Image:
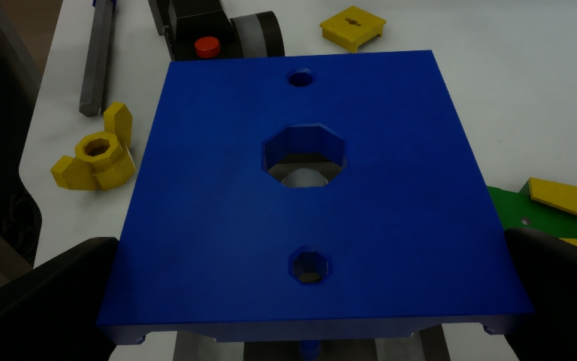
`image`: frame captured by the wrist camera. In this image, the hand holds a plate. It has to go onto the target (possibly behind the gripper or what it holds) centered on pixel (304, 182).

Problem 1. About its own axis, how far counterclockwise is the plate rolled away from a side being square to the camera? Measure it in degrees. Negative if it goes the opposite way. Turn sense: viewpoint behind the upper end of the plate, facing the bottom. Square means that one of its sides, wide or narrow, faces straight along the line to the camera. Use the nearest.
1.2
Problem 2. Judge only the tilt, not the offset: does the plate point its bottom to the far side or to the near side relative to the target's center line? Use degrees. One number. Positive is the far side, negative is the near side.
0.5
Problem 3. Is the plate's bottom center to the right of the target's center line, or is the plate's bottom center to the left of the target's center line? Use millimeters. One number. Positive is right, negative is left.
0
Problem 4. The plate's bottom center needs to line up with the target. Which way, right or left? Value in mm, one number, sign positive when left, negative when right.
0
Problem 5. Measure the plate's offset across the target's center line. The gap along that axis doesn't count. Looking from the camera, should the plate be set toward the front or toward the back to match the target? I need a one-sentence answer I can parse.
It should be set toward the back.
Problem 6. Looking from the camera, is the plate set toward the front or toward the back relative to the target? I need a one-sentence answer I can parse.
It is set toward the front.
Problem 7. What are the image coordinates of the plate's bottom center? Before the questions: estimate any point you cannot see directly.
(305, 182)
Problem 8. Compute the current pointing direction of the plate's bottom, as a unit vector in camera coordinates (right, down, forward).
[0.04, 0.63, 0.77]
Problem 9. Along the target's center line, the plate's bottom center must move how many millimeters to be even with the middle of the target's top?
2 mm
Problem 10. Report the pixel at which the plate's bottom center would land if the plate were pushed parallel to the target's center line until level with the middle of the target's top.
(305, 187)
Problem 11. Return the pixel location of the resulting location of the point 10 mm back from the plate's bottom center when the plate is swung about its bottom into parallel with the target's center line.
(305, 158)
